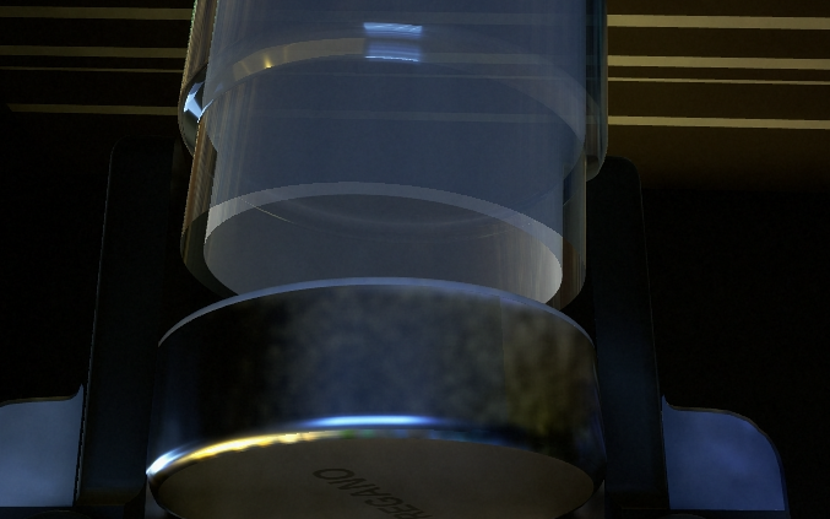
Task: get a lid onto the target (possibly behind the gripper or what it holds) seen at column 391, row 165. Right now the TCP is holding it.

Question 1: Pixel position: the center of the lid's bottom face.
x=377, y=366
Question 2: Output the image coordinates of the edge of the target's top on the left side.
x=182, y=148
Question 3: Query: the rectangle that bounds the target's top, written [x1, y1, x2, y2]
[184, 46, 602, 248]
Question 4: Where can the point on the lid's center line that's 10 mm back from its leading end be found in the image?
x=377, y=462
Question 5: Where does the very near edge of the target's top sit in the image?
x=400, y=47
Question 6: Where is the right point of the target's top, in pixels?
x=597, y=182
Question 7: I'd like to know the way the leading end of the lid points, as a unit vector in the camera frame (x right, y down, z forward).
[-0.03, -0.91, 0.42]
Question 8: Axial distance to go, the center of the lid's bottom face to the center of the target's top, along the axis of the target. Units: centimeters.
1.89 cm
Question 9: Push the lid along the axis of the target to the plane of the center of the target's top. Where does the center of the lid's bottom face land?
x=389, y=200
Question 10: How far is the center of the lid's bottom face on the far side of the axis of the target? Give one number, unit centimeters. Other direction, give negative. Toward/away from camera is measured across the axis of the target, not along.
+0.82
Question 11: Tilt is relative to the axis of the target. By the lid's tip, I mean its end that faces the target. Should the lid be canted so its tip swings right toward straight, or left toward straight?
Right
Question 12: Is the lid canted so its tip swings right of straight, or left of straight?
Left
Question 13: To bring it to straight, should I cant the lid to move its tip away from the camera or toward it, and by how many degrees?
Tip toward the camera, 3.1°
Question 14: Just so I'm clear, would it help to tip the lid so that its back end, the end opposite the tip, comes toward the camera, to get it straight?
No
